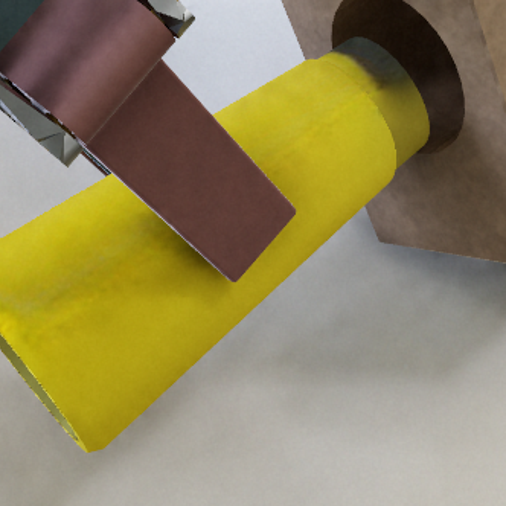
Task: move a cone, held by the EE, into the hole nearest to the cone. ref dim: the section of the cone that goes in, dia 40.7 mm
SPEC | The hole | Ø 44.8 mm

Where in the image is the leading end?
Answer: (384, 94)
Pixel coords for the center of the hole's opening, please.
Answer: (395, 74)
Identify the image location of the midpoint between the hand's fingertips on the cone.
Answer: (201, 198)
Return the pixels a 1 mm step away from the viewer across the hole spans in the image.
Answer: 2.4
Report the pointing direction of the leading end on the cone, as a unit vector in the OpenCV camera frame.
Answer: [0.77, -0.61, 0.21]
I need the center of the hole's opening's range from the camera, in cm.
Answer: 28.5 cm
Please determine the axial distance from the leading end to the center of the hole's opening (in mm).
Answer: 5.4 mm
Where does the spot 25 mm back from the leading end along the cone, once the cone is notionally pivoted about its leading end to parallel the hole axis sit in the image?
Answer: (313, 145)
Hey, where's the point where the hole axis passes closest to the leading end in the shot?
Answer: (380, 85)
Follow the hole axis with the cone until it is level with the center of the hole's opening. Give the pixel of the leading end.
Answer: (399, 83)
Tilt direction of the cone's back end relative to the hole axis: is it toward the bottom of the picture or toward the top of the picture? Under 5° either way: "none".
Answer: none
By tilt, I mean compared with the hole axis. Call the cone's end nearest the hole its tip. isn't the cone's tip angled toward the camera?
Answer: yes
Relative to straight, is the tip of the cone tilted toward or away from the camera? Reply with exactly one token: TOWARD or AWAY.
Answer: TOWARD
